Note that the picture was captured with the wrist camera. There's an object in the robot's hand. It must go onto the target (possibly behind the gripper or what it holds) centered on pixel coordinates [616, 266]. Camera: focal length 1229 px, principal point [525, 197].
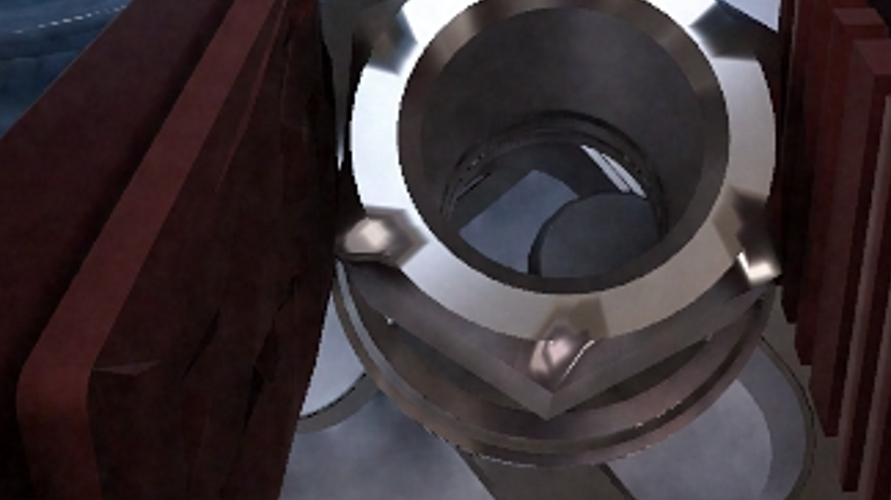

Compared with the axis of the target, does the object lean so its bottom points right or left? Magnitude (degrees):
left, 1°
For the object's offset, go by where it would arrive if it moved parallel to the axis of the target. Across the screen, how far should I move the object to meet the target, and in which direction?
5 mm to the right
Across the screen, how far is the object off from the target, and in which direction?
5 mm to the left
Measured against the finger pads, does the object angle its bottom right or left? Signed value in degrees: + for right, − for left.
0
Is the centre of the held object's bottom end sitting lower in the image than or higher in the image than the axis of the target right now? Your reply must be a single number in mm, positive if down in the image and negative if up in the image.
1
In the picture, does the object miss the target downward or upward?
It misses downward in the picture.
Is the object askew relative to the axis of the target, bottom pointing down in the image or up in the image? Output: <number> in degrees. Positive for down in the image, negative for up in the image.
-1
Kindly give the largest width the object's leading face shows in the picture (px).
445 px
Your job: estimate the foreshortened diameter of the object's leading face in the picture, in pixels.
430 px
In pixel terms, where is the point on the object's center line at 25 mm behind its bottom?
[563, 131]
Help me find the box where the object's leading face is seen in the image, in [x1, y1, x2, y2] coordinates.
[329, 36, 773, 467]
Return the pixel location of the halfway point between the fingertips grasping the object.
[555, 86]
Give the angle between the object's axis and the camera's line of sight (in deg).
13°
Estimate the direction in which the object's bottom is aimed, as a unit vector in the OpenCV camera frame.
[0.00, 0.27, 0.96]
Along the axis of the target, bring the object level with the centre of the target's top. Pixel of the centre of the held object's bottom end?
[550, 279]
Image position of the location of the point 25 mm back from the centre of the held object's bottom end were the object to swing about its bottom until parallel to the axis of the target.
[557, 124]
